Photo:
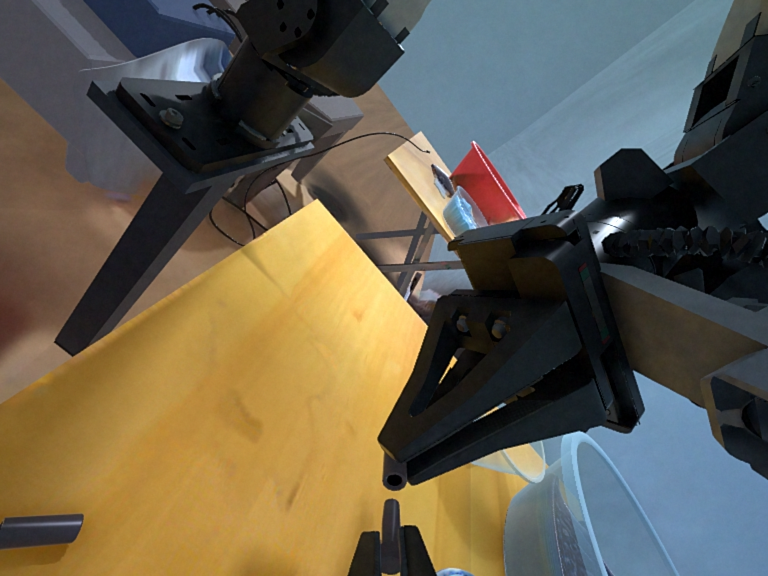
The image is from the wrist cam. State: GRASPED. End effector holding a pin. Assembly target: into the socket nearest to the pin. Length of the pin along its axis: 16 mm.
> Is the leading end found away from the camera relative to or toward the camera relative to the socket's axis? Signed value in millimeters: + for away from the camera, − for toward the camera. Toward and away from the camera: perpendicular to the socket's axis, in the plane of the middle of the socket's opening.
-10.3
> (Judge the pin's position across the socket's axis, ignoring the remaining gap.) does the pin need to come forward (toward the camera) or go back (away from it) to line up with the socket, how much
back, 10.3 mm
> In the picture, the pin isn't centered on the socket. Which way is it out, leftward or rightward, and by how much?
Leftward, 0.7 mm
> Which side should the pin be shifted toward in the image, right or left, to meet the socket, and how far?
Right, 0.7 mm
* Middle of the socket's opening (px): x=394, y=481
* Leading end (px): x=391, y=504
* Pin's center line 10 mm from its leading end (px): x=390, y=540
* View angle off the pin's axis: 51.0°
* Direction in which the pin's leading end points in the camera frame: [0.05, -0.31, 0.95]
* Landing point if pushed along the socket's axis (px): x=392, y=457
